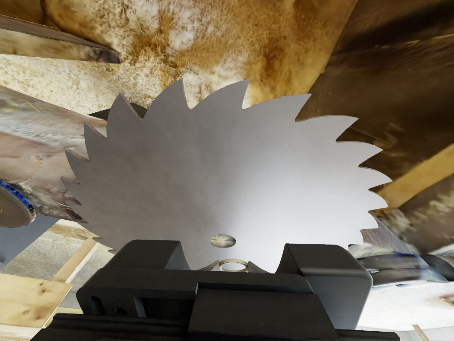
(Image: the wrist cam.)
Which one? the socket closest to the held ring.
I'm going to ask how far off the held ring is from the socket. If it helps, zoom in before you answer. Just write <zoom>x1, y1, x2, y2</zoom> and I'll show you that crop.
<zoom>190, 210, 290, 310</zoom>
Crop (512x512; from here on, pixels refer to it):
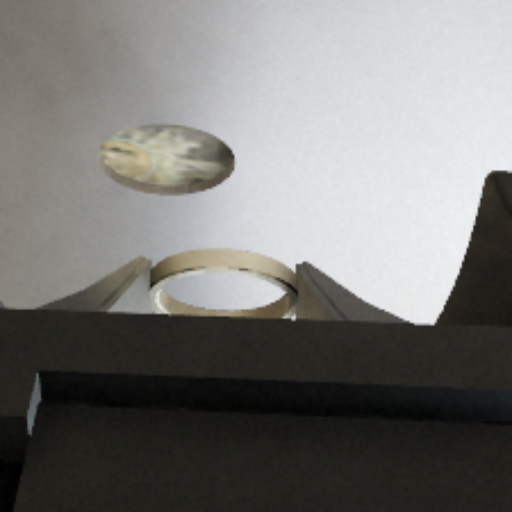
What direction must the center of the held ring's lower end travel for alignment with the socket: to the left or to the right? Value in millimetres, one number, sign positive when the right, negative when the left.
-12.4
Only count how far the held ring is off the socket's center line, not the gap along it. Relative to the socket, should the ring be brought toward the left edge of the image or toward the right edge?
It should be brought toward the left edge.
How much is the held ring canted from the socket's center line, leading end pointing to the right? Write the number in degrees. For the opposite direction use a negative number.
1.0
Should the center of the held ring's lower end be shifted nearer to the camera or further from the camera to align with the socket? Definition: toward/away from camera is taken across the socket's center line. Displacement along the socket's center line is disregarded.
nearer
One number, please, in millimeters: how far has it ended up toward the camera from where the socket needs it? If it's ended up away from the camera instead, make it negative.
-4.4 mm
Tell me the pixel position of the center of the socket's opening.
[166, 161]
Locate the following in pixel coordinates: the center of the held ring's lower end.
[223, 283]
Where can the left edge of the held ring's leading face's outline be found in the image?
[147, 279]
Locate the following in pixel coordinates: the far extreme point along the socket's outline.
[167, 195]
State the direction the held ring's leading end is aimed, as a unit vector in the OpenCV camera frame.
[0.04, -0.56, 0.83]
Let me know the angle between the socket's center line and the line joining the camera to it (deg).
63.0
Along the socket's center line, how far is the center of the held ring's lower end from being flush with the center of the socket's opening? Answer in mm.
21.5 mm
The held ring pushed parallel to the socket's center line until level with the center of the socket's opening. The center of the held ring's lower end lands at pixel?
[222, 173]
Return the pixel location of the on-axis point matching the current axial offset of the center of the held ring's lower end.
[160, 271]
